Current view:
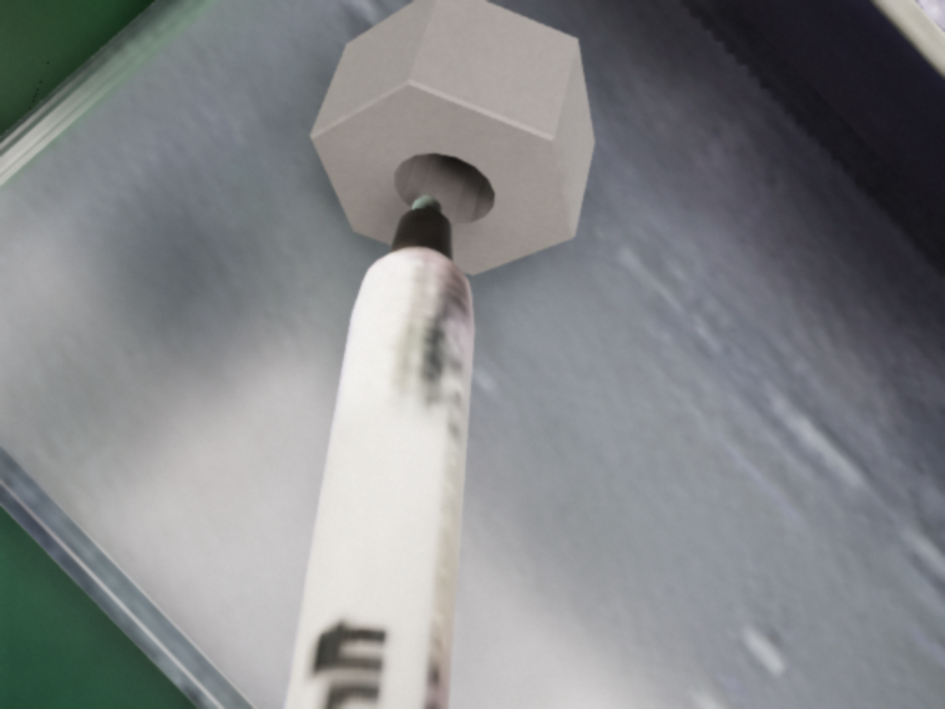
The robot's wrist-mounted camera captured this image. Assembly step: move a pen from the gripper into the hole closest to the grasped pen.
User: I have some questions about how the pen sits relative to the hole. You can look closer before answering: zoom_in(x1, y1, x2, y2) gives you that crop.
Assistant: zoom_in(240, 50, 570, 380)
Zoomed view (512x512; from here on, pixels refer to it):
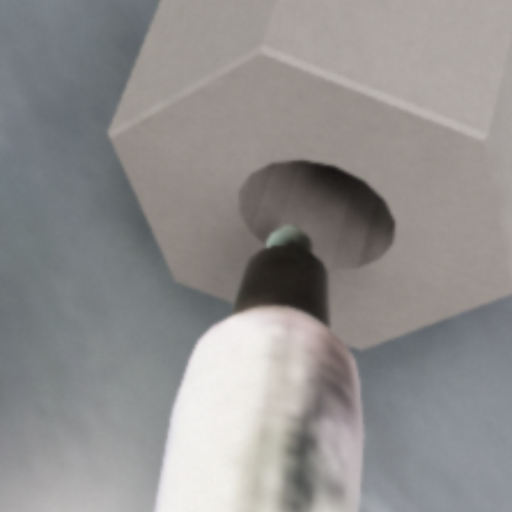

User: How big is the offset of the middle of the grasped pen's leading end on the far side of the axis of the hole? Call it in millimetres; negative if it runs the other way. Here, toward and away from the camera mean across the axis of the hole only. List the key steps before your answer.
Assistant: Leading end at [291, 232], hole at [316, 217]
Gap along the axis ≈ 0.6 mm
Pushed straight in, it lands at [292, 227]
Its miss has a component of 16.9 px further from the camera
Scale that way ≈ 6.66 px/mm
Offset = 16.9 / 6.66 = 2.5 mm
=> 2.5

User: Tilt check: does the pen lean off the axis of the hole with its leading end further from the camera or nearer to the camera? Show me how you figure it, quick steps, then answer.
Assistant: If it were straight, the pen would be seen about 52° from end-on
It's seen about 40° from end-on
Its rear end leans 52 - 40 = 12° nearer to the camera, so its leading end points further from the camera
=> Further

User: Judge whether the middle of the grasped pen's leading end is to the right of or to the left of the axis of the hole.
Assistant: Left

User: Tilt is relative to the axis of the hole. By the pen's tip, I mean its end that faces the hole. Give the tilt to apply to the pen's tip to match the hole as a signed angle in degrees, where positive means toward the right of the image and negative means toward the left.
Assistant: +7°

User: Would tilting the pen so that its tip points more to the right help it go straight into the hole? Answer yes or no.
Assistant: yes

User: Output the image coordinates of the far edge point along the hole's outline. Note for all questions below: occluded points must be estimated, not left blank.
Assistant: [301, 264]

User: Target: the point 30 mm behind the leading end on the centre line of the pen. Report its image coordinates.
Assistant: [263, 465]

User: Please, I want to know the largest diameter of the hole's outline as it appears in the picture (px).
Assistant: 160 px

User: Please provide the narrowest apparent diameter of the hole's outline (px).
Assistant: 101 px

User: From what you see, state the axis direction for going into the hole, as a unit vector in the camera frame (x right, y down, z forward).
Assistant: [0.21, -0.83, 0.52]

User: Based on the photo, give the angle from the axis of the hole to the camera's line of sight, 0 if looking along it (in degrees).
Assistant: 51°

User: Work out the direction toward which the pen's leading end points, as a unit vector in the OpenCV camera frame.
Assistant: [0.05, -0.74, 0.67]

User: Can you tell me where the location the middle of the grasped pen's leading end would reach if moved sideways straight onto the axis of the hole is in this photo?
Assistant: [314, 222]

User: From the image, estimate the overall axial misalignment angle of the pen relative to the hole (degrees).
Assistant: 14°
